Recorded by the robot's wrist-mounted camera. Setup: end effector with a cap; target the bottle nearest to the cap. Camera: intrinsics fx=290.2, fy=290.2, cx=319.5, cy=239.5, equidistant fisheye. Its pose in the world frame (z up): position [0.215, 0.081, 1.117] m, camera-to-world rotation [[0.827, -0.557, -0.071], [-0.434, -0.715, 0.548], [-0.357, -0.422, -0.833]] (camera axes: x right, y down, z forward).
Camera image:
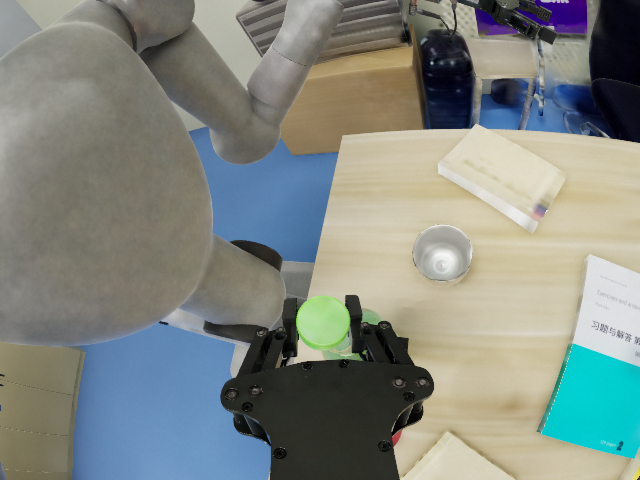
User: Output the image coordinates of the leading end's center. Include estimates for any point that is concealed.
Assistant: (322, 326)

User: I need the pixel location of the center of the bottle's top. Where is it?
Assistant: (339, 335)

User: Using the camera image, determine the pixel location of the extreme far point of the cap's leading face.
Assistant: (300, 314)

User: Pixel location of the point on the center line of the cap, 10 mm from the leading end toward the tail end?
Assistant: (322, 322)

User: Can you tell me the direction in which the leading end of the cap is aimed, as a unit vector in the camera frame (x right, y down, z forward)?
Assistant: [0.01, 0.47, 0.88]

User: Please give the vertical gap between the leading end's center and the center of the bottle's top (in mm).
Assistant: 34

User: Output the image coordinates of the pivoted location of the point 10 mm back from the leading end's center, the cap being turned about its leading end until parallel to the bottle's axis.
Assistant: (316, 323)

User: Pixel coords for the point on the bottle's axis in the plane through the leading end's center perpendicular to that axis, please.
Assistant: (322, 328)

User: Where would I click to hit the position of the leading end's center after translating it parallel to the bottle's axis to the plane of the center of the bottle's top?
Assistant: (339, 333)

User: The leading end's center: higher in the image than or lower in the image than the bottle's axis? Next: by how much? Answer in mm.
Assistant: 2 mm higher

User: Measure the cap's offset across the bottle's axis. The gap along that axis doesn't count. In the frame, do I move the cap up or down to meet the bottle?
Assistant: down

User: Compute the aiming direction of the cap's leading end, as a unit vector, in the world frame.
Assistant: [-0.31, 0.14, -0.94]

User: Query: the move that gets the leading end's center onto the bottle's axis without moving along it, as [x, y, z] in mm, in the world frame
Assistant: [-1.1, -1.3, 0.0]

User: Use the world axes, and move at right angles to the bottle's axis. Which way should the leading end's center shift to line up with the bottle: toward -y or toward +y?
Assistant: -y

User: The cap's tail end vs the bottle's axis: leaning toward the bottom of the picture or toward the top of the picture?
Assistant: up

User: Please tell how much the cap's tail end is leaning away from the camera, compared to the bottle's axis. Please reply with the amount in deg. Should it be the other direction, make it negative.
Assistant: -18

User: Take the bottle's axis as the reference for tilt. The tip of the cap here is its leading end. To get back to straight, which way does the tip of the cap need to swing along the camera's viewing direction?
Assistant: Toward the camera
